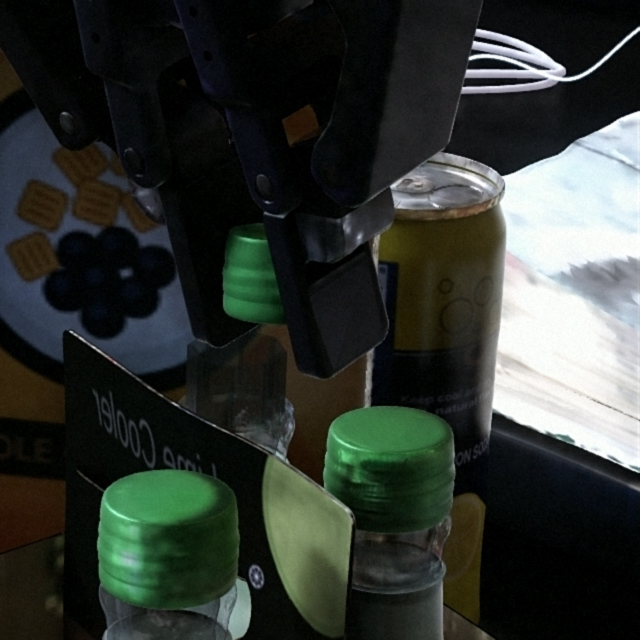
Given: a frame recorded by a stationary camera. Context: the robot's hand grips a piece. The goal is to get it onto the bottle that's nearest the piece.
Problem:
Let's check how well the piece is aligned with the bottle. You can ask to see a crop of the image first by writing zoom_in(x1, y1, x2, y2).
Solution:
zoom_in(110, 190, 440, 520)
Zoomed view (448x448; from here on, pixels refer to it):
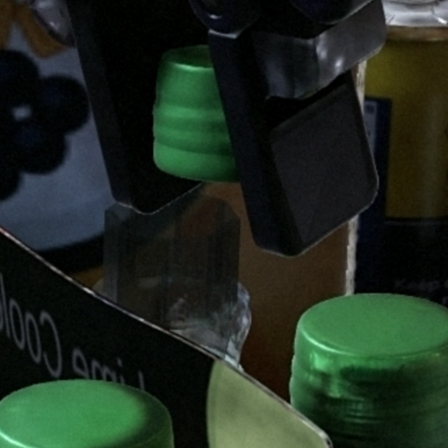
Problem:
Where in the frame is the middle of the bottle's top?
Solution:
(172, 214)
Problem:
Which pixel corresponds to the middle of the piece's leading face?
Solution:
(236, 168)
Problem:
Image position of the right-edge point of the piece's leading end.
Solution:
(320, 171)
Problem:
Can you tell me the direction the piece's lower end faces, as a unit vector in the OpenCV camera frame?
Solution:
[-0.04, 0.98, 0.20]
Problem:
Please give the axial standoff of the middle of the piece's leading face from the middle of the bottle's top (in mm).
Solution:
10.2 mm
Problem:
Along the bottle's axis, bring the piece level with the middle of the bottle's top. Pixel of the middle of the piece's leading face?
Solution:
(234, 229)
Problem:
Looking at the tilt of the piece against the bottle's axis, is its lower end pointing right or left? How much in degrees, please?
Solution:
left, 0.3°
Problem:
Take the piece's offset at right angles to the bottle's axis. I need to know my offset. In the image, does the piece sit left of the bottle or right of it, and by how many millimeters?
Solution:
Right of it, 9.7 mm
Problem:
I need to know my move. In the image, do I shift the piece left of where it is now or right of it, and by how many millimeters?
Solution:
Left of it, 9.7 mm
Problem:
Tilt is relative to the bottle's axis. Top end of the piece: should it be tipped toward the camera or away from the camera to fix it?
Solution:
toward
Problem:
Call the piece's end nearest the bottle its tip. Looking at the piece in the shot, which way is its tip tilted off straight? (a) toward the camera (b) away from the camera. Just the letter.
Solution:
a
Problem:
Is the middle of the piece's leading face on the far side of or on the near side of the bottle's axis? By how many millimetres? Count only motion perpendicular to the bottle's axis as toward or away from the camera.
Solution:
near side, 4.9 mm
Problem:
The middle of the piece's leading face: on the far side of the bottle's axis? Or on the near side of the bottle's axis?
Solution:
near side
